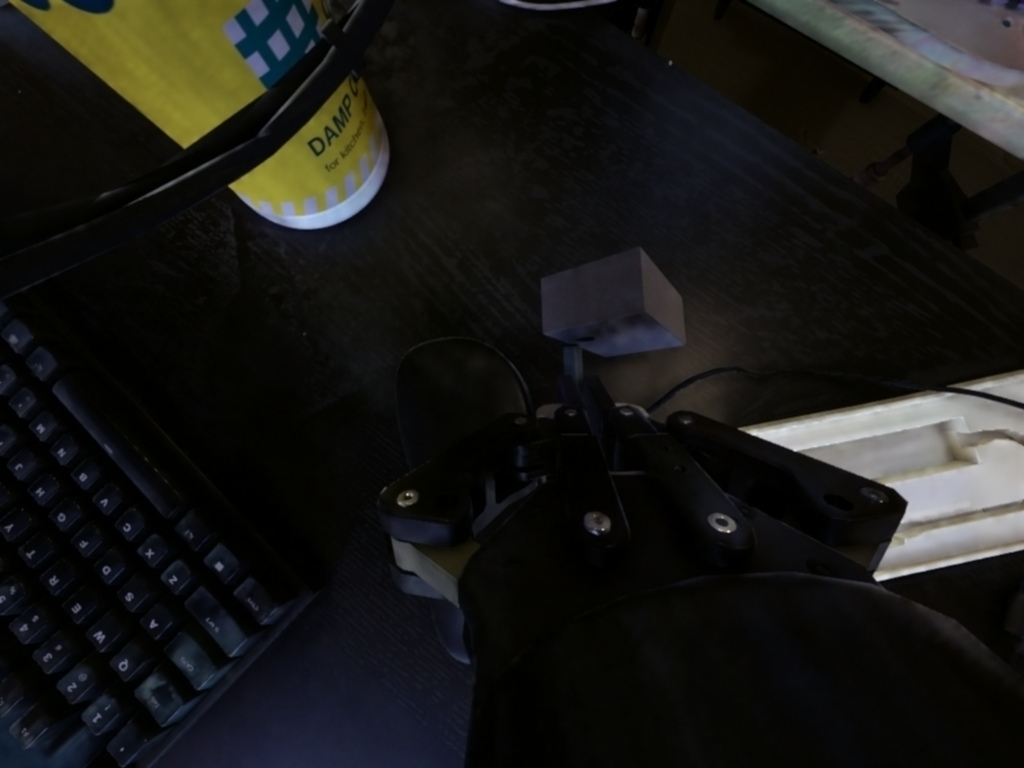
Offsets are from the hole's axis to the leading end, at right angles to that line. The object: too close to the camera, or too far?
Too close
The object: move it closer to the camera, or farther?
Farther
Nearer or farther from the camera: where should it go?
farther
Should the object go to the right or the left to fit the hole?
It should go to the right.
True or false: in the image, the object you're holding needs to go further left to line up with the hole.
False
